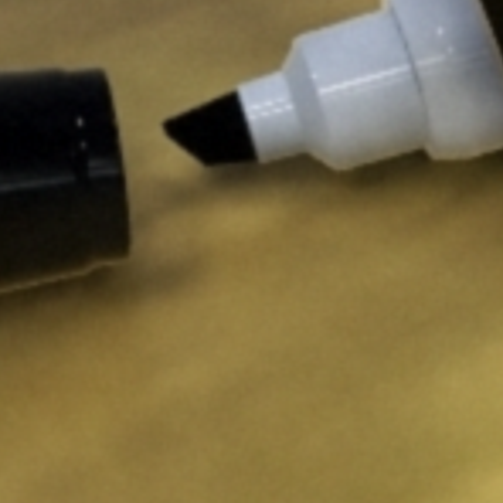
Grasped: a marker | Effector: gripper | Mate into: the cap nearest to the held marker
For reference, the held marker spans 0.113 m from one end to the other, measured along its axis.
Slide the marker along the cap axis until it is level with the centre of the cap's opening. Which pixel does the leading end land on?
(108,149)
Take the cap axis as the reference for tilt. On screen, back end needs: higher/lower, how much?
Lower, 9°
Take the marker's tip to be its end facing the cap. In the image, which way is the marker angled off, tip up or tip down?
Tip down
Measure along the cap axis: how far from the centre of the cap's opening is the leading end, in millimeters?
4.7 mm
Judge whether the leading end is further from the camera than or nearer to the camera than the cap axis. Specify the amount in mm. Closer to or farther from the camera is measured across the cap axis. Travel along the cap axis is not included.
Hard to tell from this view: somewhere between 1.0 mm further and 20.0 mm further. A closer look or another angle would help.
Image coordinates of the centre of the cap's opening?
(117,163)
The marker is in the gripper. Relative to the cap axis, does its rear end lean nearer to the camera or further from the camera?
nearer
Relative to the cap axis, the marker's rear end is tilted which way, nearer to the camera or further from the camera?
nearer
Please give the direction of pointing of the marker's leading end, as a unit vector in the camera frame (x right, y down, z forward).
[-0.93, 0.29, -0.24]
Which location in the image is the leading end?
(166,141)
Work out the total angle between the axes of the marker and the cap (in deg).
11
